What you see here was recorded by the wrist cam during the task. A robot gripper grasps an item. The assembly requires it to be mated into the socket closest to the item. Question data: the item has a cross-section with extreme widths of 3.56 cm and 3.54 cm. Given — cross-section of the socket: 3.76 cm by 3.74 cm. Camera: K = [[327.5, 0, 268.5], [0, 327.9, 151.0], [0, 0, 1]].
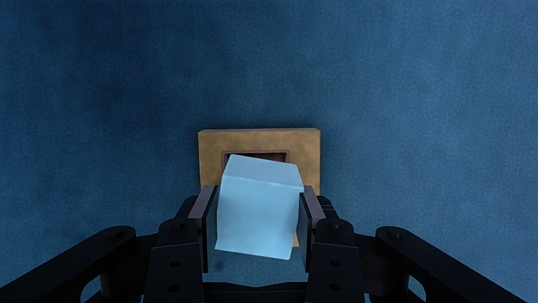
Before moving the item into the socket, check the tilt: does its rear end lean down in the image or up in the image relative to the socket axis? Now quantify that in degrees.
5° down
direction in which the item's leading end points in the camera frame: [-0.02, -0.24, 0.97]
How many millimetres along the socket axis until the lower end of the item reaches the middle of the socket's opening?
Can't tell exactly from nearly end-on: roughly 15 to 36 mm. A side view would help.
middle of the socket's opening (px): x=256, y=183
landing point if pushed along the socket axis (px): x=259, y=181
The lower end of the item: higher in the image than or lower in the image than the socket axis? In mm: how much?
2 mm higher
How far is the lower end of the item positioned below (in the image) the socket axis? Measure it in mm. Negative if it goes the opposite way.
-2
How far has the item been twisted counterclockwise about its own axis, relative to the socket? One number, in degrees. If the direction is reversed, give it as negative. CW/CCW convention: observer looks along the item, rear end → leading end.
-11
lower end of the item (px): x=258, y=189
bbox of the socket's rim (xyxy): [223, 152, 287, 213]
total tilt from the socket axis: 5°
